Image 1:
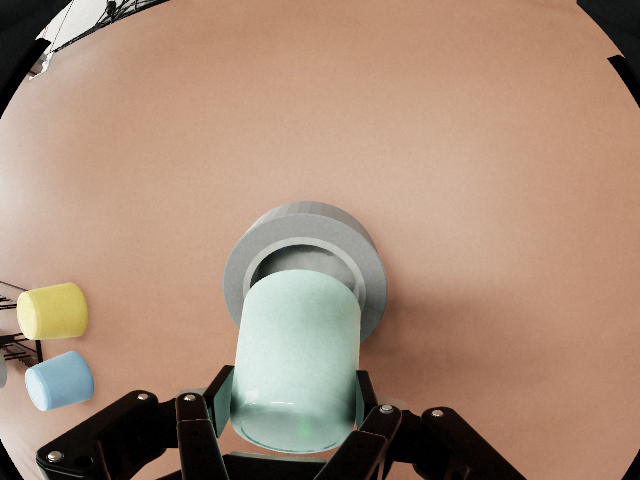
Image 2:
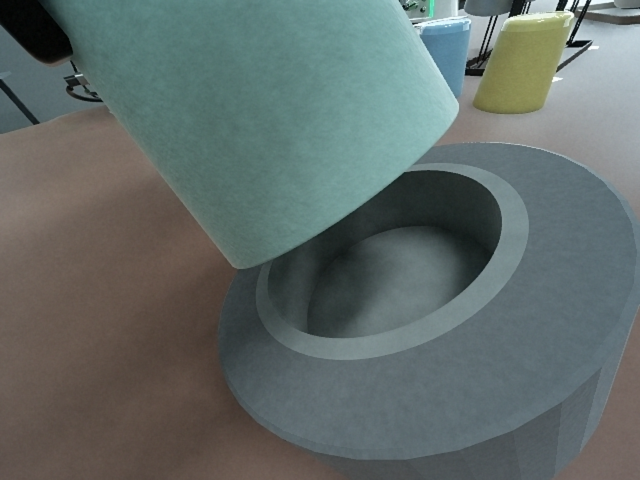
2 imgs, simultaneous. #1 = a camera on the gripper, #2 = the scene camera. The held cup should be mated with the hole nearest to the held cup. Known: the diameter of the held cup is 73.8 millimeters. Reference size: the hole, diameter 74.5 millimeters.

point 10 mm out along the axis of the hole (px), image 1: [302, 303]
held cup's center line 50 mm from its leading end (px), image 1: [295, 382]
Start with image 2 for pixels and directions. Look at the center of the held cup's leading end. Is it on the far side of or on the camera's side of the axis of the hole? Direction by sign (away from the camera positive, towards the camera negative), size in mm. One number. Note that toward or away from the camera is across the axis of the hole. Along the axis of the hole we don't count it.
+3
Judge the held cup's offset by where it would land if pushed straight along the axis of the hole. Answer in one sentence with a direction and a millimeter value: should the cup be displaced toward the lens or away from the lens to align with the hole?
It should be displaced 3 mm toward the lens.
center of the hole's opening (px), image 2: [362, 233]
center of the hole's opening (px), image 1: [303, 296]
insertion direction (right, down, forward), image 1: [0.03, -0.30, 0.95]
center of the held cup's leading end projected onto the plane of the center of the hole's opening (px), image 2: [354, 231]
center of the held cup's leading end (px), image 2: [329, 184]
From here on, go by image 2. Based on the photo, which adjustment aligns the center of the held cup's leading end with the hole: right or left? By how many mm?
right, 2 mm
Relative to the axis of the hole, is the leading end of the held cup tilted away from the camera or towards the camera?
towards
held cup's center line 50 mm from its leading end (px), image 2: [212, 14]
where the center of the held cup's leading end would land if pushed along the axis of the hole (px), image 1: [303, 301]
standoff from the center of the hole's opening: 19 mm
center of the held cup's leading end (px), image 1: [301, 316]
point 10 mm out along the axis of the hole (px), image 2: [350, 209]
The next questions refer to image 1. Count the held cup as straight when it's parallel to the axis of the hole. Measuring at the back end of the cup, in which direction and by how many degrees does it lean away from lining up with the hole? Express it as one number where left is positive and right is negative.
-3°
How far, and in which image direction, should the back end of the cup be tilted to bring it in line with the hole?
3° to the left
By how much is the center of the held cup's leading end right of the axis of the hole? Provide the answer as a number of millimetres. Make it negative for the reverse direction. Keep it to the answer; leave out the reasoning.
+1
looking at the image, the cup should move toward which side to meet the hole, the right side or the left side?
the left side
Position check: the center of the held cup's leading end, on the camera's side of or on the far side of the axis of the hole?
far side
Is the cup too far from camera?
Yes
